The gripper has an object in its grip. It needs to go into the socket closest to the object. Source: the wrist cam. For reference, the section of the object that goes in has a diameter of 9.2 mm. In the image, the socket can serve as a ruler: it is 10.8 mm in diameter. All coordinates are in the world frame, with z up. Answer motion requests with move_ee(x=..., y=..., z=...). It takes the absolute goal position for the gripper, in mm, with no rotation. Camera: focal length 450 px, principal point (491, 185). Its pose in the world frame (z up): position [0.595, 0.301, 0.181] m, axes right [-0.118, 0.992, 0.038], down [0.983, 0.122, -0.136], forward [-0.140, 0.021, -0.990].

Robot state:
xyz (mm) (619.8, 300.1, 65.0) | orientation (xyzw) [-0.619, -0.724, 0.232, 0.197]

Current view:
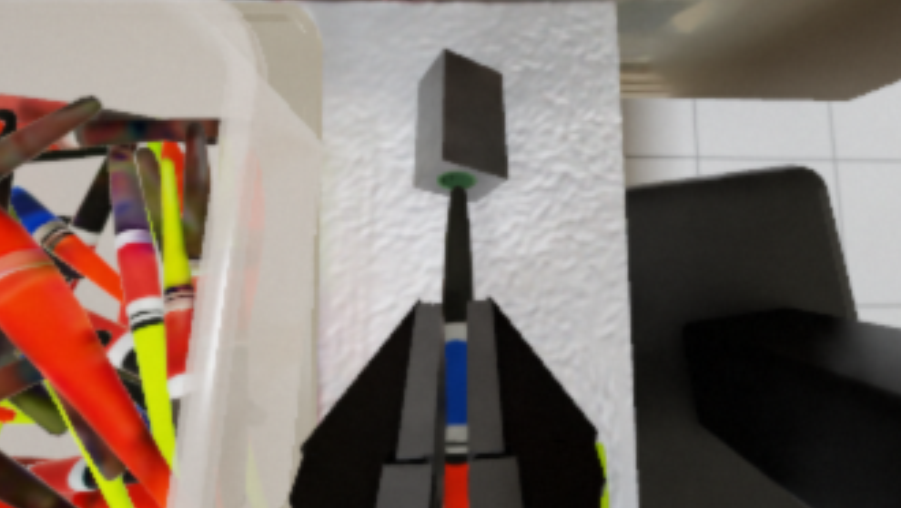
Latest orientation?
[-0.619, -0.724, 0.232, 0.197]
